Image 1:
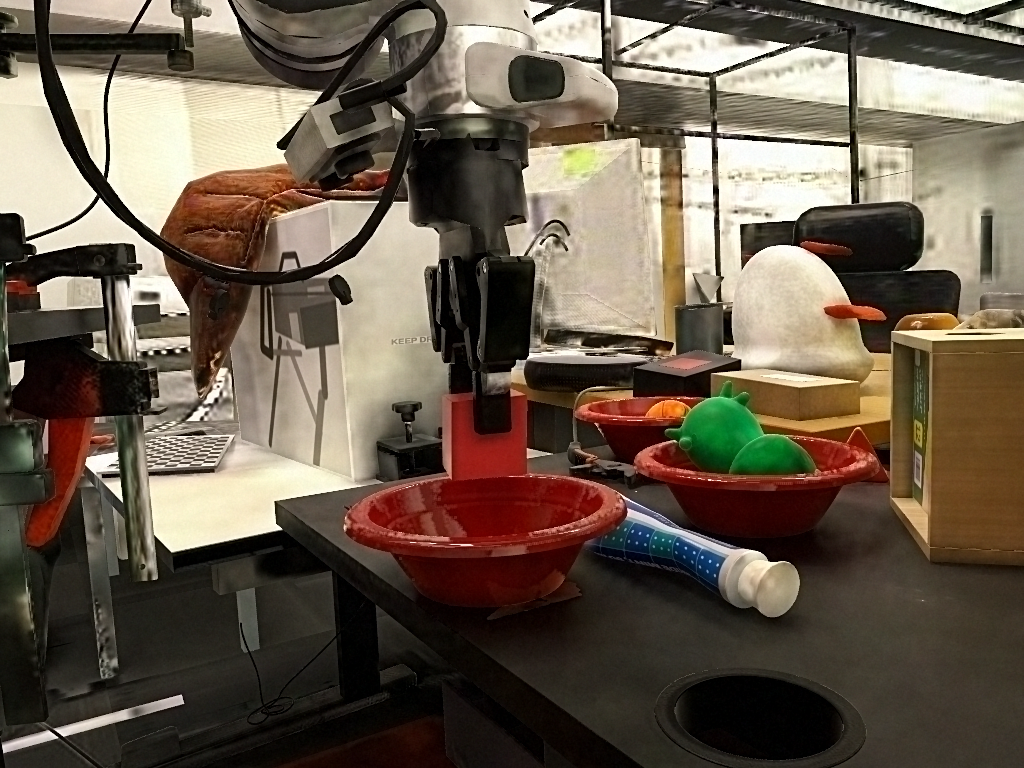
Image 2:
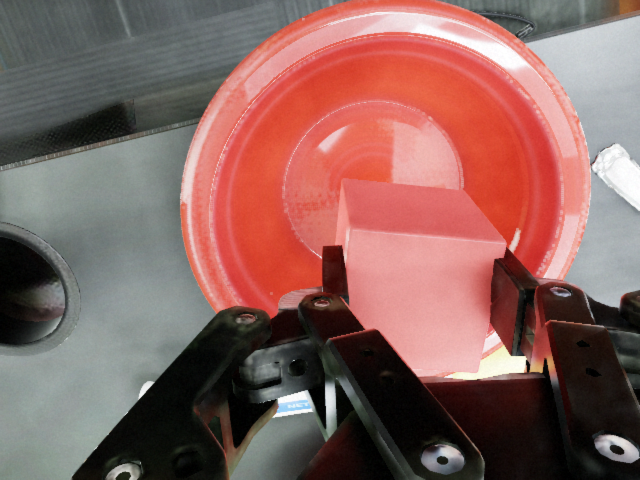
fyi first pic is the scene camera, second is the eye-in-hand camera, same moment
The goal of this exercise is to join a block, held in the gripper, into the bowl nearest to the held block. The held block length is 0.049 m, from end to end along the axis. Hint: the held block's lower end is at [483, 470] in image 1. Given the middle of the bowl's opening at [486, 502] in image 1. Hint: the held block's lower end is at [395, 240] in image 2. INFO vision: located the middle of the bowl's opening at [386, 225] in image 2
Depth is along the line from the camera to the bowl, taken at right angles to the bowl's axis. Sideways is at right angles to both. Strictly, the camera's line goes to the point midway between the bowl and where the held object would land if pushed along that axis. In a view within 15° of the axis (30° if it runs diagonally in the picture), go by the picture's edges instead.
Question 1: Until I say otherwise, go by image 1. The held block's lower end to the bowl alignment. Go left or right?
right
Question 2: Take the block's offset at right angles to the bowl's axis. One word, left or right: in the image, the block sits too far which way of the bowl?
left
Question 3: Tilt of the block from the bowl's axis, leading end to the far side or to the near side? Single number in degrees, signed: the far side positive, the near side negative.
0
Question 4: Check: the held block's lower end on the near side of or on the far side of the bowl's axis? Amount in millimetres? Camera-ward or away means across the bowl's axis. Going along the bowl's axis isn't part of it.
far side, 0.2 mm
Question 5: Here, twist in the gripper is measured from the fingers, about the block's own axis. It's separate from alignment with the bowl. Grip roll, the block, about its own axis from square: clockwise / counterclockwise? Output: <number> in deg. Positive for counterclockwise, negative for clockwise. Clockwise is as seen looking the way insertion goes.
-8
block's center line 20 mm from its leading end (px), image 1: [482, 438]
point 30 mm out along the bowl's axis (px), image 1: [484, 455]
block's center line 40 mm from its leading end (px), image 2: [414, 288]
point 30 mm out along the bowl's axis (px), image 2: [397, 252]
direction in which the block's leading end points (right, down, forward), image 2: [-0.01, -0.38, 0.93]
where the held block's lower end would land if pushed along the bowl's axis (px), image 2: [387, 223]
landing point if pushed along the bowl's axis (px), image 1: [484, 502]
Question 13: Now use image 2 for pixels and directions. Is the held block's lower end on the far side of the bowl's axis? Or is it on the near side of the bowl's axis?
near side
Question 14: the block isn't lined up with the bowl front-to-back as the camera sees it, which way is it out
forward, toward the camera
